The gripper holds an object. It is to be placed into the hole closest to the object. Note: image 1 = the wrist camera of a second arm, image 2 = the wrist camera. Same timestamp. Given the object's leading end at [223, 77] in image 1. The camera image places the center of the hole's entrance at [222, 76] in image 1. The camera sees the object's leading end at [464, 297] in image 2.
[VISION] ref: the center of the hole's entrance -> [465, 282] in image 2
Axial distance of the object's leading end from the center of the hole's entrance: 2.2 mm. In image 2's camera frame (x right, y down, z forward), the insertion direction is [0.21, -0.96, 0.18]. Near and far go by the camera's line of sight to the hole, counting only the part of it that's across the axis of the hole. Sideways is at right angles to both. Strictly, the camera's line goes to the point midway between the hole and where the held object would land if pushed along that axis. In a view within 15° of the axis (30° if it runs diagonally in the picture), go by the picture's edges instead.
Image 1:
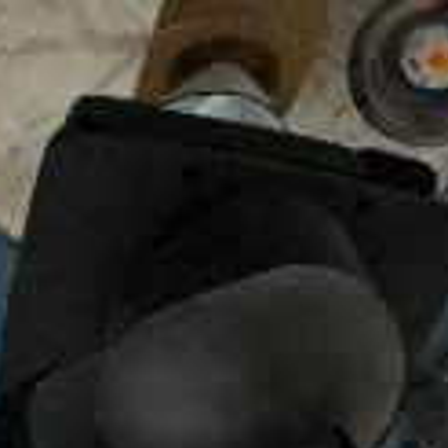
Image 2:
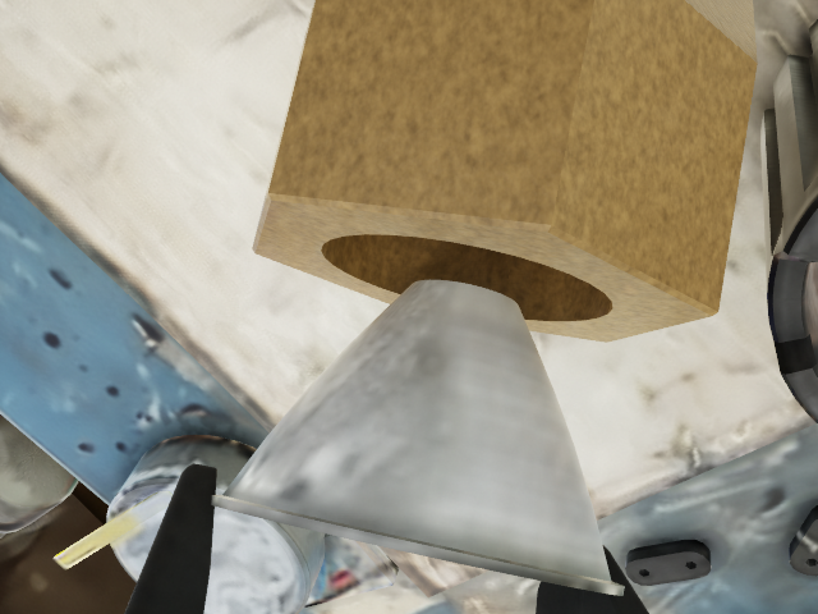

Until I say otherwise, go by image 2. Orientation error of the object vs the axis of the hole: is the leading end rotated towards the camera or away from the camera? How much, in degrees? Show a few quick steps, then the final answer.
If it were straight, the object would be seen about 78° from end-on
It's seen about 77° from end-on
Its back end leans 78 - 77 = 1° towards the camera, so its leading end points away from the camera
Answer: 1° away

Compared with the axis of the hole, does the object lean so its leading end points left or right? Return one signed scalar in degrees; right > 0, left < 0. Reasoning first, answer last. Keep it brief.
Leading end at [464, 297]
30 mm back along its center line: [414, 539]
If it were straight, that would be at [415, 539]
The difference has a component of 0.8 px left
At about 8.45 px/mm, that's 0.8 / 8.45 = 0.1 mm
Its back end leans asin(0.1 / 30) = 0° that way
Answer: 0
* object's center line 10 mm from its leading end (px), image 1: [218, 99]
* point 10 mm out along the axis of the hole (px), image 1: [217, 98]
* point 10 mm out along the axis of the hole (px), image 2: [449, 359]
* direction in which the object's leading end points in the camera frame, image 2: [0.21, -0.95, 0.21]
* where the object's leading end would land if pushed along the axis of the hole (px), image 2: [468, 280]
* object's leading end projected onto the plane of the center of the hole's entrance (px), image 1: [224, 72]

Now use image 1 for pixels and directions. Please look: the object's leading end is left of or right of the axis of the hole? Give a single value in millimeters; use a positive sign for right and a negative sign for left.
0.2
